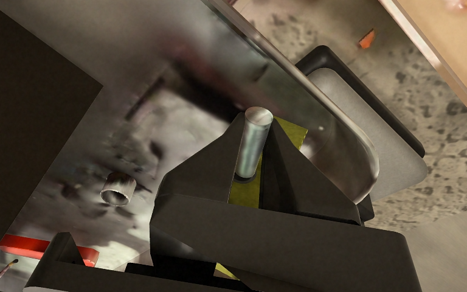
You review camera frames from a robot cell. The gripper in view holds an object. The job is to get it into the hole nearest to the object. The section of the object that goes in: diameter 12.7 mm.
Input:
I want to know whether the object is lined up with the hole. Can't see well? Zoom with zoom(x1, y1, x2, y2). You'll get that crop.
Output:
zoom(190, 100, 290, 200)
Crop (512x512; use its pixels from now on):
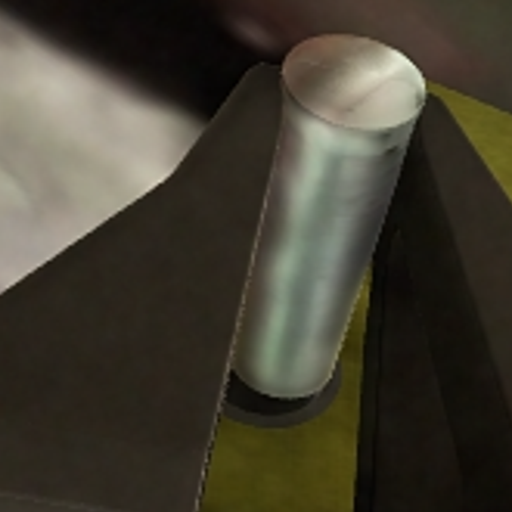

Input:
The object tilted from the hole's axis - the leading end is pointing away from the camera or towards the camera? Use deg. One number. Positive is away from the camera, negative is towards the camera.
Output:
-1

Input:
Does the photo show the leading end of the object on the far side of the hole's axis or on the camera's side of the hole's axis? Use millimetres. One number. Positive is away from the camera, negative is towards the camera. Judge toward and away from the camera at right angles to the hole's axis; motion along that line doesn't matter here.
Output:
-1

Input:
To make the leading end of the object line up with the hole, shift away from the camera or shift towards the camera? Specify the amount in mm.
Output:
away, 1 mm

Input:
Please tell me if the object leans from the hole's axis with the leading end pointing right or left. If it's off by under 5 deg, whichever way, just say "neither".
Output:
neither
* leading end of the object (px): (280, 359)
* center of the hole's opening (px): (263, 363)
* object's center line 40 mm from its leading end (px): (353, 84)
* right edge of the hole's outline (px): (325, 379)
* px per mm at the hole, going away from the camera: 6.8
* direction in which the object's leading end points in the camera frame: [-0.15, 0.70, 0.70]
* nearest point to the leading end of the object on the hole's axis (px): (266, 352)
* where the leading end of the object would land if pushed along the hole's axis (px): (277, 370)
